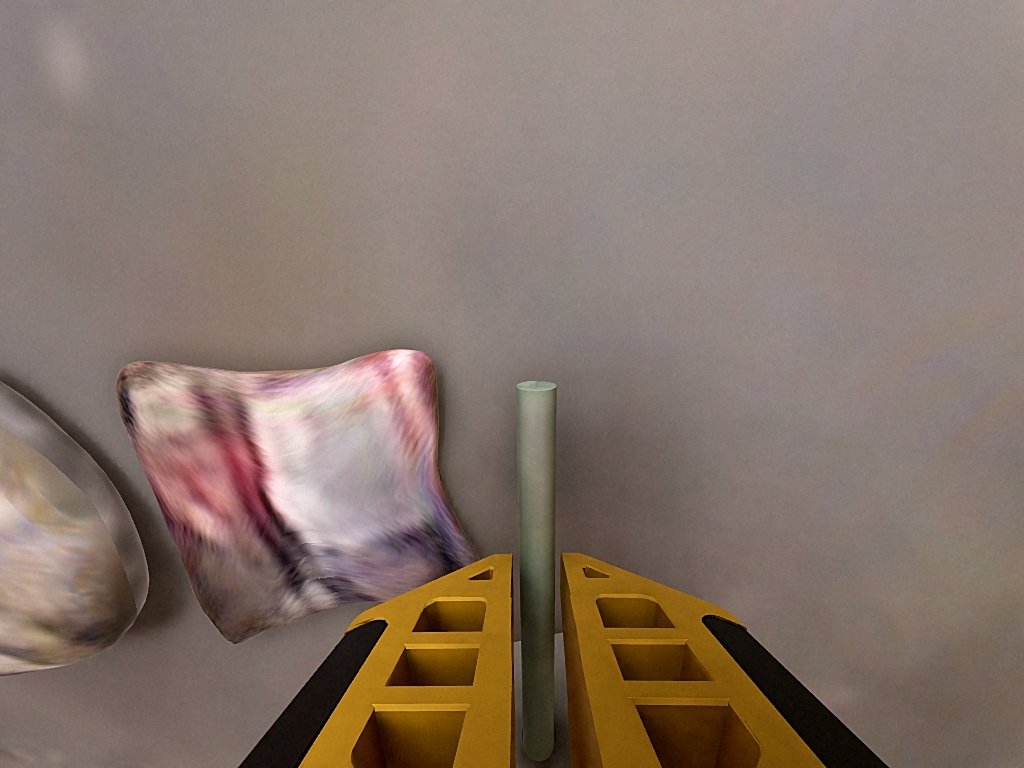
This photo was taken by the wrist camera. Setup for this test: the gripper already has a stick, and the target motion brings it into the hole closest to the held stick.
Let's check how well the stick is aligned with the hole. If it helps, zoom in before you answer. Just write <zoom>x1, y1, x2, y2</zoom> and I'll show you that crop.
<zoom>450, 618, 600, 768</zoom>
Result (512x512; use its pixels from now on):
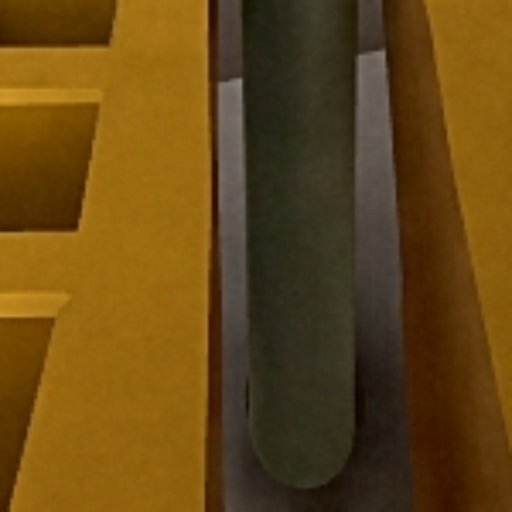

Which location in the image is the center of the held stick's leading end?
(301, 425)

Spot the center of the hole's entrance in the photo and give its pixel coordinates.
(305, 395)

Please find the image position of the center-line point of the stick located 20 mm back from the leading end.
(300, 224)

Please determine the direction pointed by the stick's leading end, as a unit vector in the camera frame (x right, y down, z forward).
[0.02, 0.97, 0.25]

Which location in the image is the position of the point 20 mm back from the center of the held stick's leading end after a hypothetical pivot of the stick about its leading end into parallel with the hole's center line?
(298, 249)

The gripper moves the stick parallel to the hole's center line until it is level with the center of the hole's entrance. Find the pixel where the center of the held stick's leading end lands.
(302, 452)

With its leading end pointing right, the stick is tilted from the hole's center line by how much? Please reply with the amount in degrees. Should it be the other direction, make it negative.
-1

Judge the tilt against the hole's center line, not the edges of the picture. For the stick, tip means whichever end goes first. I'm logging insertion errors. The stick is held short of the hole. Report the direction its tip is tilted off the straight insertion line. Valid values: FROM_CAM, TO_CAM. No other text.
TO_CAM

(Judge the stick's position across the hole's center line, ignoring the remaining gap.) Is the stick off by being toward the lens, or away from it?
Toward the lens, 3.7 mm.

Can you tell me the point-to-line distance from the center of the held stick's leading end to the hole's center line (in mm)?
3.7
